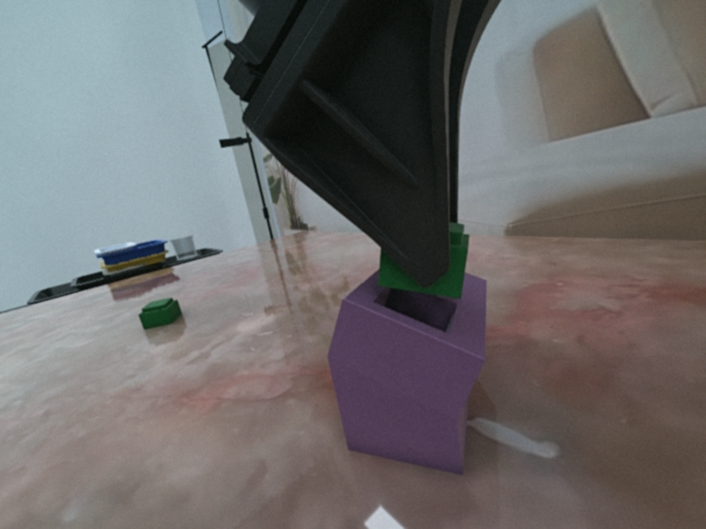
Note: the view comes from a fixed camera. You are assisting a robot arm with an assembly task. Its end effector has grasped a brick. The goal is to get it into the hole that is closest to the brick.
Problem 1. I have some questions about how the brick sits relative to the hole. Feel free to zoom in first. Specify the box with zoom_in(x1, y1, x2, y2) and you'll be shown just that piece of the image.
zoom_in(340, 240, 500, 400)
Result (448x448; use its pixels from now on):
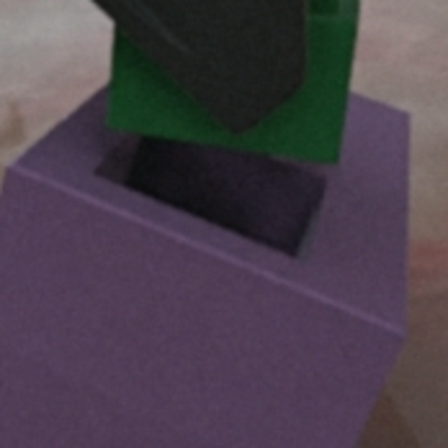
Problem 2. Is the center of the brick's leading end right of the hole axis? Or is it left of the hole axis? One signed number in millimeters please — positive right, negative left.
-1.0
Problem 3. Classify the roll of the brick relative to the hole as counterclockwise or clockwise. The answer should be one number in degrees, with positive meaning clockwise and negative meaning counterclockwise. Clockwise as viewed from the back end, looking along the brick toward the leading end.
-1.9
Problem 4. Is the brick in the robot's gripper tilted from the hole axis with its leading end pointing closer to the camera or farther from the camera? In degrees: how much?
Closer, 1.4 deg
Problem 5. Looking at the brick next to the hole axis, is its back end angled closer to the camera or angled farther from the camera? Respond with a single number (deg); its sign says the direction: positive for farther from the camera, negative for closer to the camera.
1.4
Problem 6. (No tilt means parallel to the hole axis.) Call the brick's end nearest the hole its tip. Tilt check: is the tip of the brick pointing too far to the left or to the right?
right
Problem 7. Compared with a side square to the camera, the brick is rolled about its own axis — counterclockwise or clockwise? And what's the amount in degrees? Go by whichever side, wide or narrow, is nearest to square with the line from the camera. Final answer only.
Clockwise, 6.4 deg
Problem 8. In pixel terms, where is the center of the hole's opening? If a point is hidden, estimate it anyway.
(217, 176)
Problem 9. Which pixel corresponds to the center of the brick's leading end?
(233, 113)
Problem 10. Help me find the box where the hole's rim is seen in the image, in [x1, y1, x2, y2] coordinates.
[90, 110, 328, 263]
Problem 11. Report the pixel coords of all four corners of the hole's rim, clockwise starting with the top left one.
(149, 110), (328, 179), (307, 263), (90, 173)
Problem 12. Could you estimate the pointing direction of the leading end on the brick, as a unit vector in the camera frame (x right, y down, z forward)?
[-0.04, 0.96, 0.27]
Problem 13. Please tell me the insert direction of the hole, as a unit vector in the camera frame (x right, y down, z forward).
[-0.24, 0.90, 0.35]
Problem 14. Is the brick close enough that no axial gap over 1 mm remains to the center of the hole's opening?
No
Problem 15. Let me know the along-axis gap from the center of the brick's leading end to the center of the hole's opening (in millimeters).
11.5 mm
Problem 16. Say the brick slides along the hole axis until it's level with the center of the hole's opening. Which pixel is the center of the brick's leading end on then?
(210, 178)
